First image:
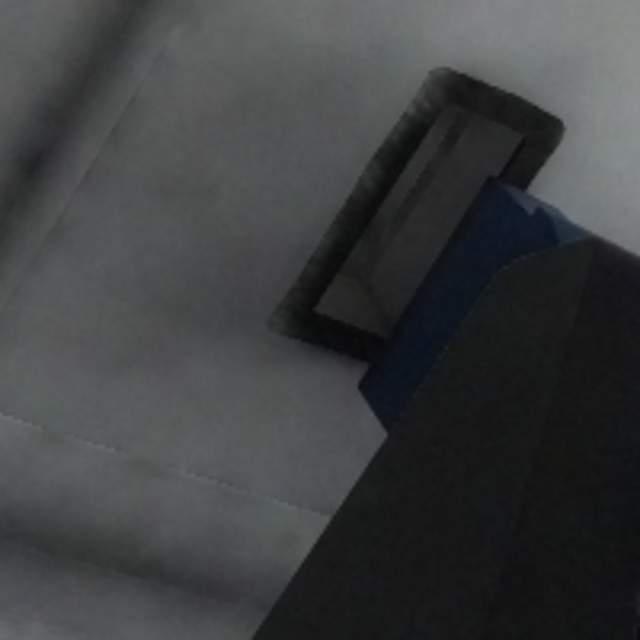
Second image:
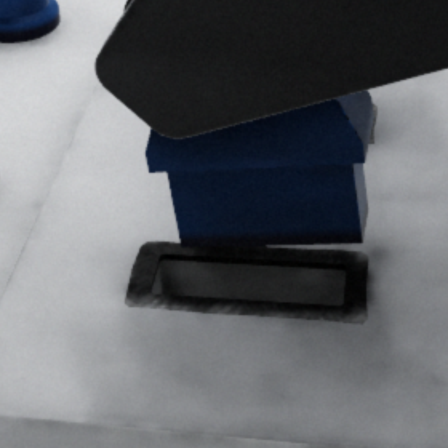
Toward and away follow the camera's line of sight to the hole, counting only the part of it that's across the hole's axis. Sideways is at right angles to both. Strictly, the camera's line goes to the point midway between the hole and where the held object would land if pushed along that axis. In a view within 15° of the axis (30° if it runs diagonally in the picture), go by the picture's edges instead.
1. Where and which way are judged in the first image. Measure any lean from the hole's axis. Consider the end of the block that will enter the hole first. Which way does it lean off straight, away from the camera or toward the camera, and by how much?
Away from the camera, 4°
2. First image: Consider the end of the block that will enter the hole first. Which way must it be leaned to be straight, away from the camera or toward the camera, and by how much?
Toward the camera, 4°
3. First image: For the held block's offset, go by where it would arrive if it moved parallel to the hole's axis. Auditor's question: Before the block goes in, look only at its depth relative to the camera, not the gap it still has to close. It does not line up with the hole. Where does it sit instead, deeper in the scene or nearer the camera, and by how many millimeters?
Deeper in the scene, 4.2 mm
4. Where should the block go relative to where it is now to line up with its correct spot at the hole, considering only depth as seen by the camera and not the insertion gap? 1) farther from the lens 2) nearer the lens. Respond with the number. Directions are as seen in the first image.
2
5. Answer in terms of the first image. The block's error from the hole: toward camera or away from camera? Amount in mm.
Away from camera, 4.2 mm.
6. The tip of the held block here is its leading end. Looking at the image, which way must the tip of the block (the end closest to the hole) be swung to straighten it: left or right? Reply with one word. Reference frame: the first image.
right
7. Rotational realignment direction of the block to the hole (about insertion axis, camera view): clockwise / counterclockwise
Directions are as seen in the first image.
counterclockwise
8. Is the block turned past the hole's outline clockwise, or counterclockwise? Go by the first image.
clockwise
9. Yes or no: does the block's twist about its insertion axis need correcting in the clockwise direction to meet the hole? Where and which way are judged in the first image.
No
